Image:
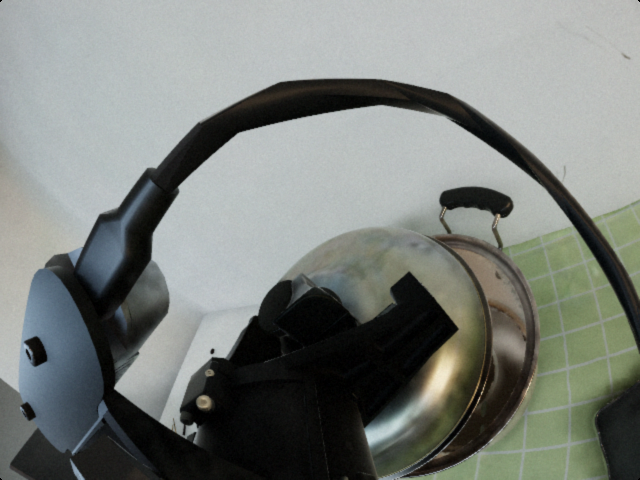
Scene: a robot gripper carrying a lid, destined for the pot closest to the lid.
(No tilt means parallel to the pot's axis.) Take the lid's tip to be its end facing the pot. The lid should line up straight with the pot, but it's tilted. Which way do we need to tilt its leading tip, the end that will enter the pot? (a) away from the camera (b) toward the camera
b
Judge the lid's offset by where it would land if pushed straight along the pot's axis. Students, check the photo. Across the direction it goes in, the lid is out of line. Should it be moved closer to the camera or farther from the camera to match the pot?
Closer
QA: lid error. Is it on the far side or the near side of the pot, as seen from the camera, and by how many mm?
Far side, 13.0 mm
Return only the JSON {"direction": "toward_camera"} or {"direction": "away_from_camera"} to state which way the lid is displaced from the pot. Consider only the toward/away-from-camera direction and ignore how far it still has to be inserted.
{"direction": "away_from_camera"}
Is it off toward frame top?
No
